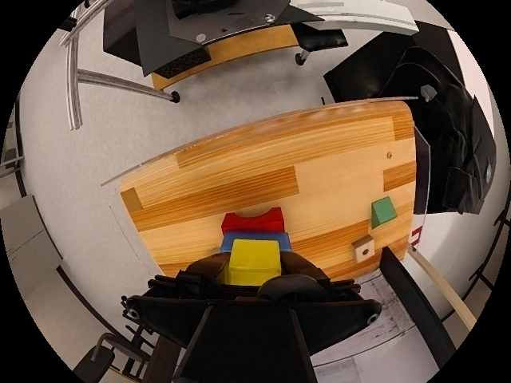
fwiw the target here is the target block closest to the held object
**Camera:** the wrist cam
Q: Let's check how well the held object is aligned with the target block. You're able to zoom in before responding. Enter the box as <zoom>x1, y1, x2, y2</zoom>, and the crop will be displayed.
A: <zoom>180, 150, 340, 310</zoom>
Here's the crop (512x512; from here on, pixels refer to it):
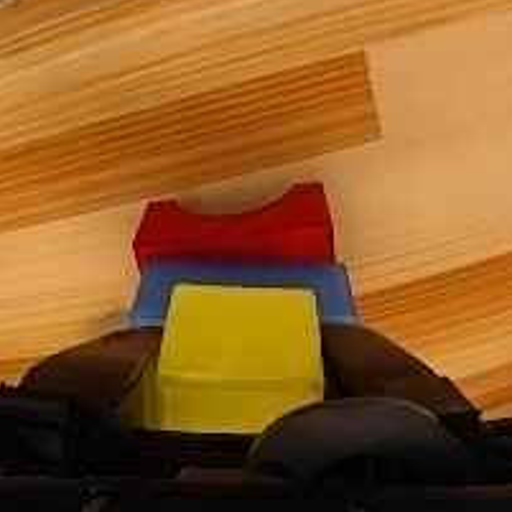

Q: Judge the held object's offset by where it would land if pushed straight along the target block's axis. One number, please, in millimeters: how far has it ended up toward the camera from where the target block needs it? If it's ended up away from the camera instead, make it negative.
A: +20.7 mm

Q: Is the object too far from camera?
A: No

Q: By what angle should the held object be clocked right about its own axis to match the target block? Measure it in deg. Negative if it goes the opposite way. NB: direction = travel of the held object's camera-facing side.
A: -2

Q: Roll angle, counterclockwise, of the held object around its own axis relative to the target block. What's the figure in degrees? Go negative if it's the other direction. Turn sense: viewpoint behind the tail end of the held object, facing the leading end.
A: -2

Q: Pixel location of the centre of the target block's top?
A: (243, 358)

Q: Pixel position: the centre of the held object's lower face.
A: (241, 334)

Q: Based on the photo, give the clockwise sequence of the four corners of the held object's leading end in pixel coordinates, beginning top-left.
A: (174, 280), (313, 286), (301, 380), (178, 375)

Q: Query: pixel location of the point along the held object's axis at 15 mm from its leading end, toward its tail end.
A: (240, 380)

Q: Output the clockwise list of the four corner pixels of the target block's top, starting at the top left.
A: (127, 313), (360, 316), (348, 393), (138, 389)

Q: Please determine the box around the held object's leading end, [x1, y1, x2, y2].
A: [174, 280, 313, 380]

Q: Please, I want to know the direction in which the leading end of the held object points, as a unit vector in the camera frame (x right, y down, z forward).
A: [0.02, -0.33, 0.94]

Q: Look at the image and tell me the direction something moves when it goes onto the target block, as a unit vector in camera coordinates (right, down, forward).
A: [0.03, -0.33, 0.94]

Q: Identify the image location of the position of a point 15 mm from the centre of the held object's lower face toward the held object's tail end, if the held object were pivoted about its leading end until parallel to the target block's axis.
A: (239, 379)

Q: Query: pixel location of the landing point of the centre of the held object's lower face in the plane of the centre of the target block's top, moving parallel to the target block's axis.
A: (243, 297)
